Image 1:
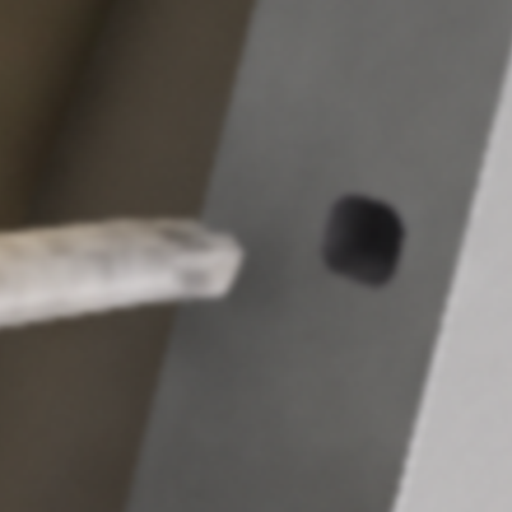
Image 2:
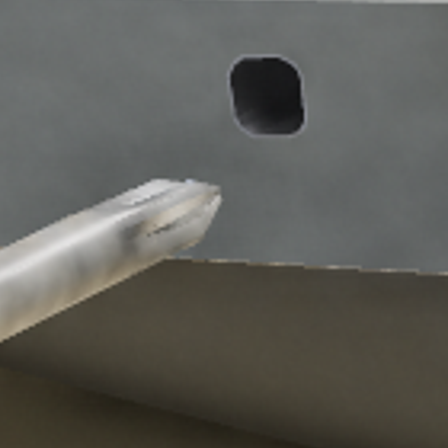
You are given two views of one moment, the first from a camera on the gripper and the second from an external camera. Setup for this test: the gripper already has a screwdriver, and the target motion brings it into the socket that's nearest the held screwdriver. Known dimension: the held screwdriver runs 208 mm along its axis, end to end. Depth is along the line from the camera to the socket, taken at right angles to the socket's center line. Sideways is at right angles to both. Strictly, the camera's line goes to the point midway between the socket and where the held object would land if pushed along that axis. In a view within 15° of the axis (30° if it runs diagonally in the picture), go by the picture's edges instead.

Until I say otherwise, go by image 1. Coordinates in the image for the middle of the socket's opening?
(362, 240)

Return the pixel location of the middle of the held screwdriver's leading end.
(234, 255)

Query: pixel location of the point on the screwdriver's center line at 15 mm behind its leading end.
(137, 268)

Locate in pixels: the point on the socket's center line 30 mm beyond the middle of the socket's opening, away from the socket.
(171, 259)

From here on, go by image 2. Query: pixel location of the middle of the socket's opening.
(268, 96)

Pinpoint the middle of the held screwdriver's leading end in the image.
(214, 193)

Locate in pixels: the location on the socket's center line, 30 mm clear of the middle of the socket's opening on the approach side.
(44, 207)

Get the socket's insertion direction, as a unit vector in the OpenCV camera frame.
[0.52, -0.31, 0.80]

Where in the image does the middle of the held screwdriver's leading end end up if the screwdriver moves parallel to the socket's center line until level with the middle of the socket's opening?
(298, 150)

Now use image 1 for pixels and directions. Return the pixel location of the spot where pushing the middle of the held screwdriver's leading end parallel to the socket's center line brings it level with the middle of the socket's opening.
(306, 248)

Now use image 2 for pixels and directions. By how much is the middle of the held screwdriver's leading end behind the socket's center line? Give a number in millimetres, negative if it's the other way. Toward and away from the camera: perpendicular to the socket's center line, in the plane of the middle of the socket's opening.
-0.2

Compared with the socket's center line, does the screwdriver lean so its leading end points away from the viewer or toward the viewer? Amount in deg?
1° away

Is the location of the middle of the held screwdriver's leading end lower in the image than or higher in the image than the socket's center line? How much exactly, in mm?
4.5 mm lower

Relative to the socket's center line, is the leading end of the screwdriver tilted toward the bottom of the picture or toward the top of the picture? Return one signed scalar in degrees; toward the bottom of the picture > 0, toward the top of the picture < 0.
1
